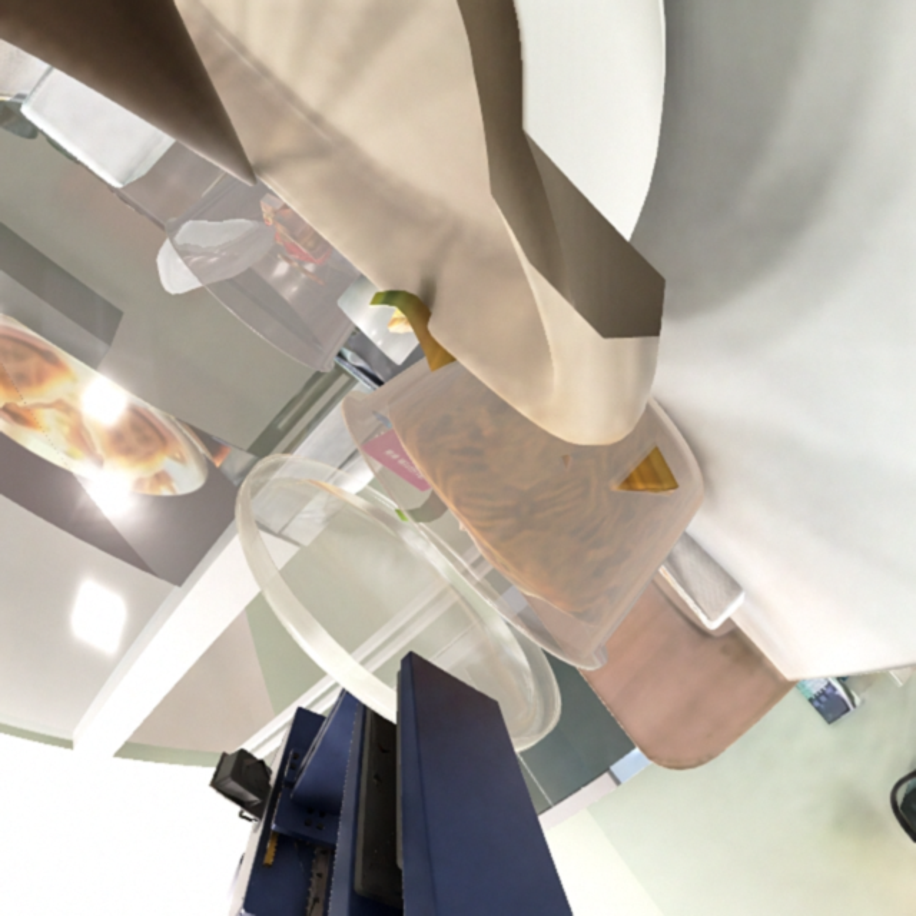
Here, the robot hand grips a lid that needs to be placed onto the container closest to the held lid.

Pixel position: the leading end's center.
(418, 580)

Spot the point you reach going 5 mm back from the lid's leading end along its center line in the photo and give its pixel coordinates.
(409, 591)

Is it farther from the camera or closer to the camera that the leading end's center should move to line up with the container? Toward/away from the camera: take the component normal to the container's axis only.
farther

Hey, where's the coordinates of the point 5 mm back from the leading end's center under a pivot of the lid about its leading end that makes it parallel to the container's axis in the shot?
(408, 590)

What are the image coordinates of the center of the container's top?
(478, 526)

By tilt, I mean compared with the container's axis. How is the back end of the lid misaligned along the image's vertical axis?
Tilted down

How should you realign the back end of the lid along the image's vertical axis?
Tilt it up

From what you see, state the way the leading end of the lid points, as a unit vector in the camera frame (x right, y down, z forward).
[0.65, -0.76, -0.09]

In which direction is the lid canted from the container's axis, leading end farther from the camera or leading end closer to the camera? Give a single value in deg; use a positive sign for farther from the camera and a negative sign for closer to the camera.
0

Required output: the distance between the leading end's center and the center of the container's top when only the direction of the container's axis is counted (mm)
25.6 mm

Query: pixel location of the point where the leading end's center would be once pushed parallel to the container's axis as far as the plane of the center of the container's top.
(473, 529)
